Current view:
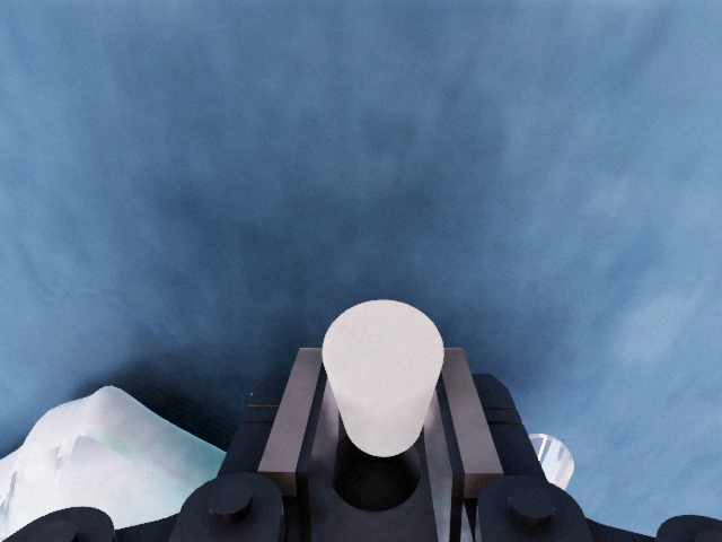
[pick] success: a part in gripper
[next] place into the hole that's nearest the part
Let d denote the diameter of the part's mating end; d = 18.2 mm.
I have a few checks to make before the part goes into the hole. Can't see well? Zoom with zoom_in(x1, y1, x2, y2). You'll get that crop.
zoom_in(210, 162, 590, 542)
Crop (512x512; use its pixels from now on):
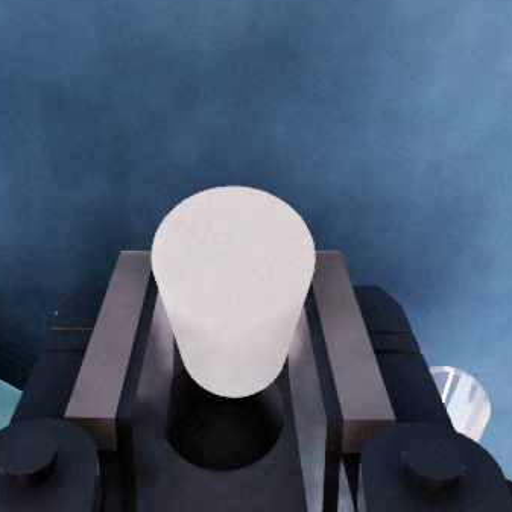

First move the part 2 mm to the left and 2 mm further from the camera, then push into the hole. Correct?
Not yet. Swing the part's back end 10° further from the camera, pivoting on its leading end. Then make that move, and slide it straight in.

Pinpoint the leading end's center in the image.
[233, 346]

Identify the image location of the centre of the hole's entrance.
[222, 409]

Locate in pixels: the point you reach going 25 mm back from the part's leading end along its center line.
[232, 259]

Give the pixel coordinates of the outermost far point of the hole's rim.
[221, 356]

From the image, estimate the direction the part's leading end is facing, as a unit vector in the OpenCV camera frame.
[0.04, 0.65, 0.76]

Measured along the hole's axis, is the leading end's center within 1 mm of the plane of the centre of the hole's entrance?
no

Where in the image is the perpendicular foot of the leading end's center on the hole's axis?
[219, 337]

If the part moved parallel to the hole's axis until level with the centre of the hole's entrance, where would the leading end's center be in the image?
[234, 419]
